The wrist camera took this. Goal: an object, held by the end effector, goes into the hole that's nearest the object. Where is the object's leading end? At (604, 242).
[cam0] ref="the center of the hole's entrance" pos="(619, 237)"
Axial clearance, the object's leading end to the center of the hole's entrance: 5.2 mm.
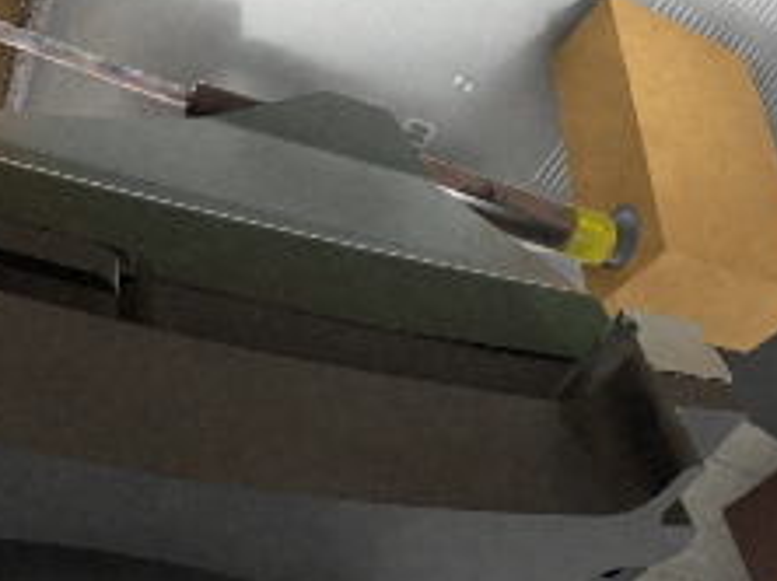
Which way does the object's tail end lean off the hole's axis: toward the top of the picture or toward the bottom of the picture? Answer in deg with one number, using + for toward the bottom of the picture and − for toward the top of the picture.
-1
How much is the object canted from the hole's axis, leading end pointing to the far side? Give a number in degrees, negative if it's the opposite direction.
1
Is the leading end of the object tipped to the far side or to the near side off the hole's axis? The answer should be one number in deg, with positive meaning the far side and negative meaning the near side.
1
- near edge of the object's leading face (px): (618, 246)
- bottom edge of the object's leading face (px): (597, 265)
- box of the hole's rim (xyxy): [602, 210, 636, 264]
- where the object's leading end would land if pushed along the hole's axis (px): (624, 248)
